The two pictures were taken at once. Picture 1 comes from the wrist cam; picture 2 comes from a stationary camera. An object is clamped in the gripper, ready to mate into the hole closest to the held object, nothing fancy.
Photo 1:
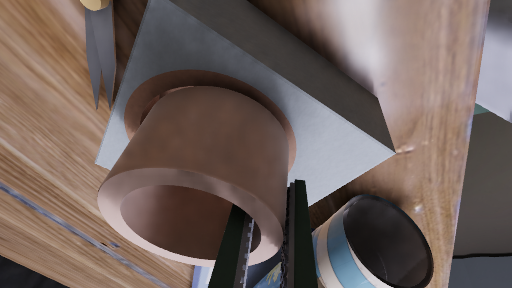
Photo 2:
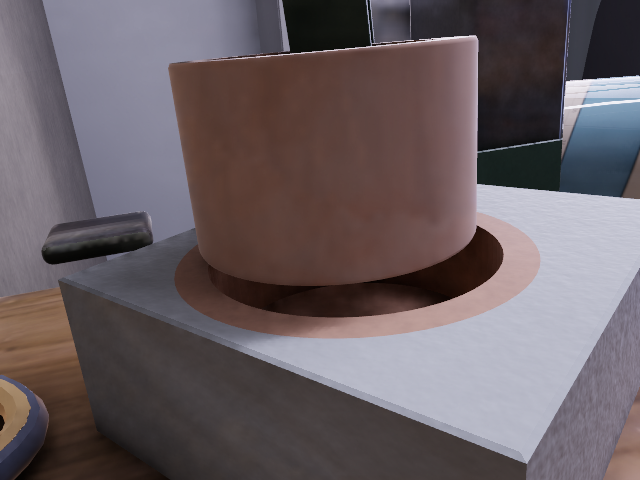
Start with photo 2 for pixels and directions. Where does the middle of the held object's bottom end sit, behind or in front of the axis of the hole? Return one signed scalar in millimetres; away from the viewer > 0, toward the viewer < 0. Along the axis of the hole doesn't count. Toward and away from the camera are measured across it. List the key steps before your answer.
Photo 2: leading end at [335, 229], hole at [352, 249]
Photo 1: leading end at [217, 146], hole at [210, 146]
Let g be the gap along the axis, d the offset away from photo 2's camera, and s the offset to the right in photo 2
s ≈ -4.4 mm
In photo 2 it looks 6.1 mm out along the axis: 0.93 g + 0.36 d + 0.01 s = 6.1
In photo 1 it looks 3.9 mm across the axis (right is positive): 0.91 d + 0.4 s = 3.9
Solving: g = 4.2 mm, d = 6.2 mm
Answer: 6.2
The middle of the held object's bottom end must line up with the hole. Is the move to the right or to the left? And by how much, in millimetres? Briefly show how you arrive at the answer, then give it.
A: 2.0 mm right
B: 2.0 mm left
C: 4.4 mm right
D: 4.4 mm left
Leading end at [335, 229], hole at [352, 249]
Gap along the axis ≈ 4.2 mm
Pushed straight in, it lands at [336, 243]
Its miss has a component of 15.2 px to the left
Scale that way ≈ 3.46 px/mm
Offset = 15.2 / 3.46 = 4.4 mm
Answer: C
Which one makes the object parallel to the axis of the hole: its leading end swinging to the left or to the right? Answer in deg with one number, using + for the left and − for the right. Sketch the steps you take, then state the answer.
Leading end at [335, 229]
50 mm back along its center line: [321, 49]
If it were straight, that would be at [322, 49]
The difference has a component of 1.5 px to the left
At about 3.82 px/mm, that's 1.5 / 3.82 = 0.4 mm
Its back end leans asin(0.4 / 50) = 0° that way
Answer: 0
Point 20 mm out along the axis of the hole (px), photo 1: [200, 173]
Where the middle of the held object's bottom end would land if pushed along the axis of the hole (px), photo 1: [219, 141]
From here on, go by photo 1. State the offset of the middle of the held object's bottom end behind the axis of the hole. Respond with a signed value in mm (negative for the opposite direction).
-6.5
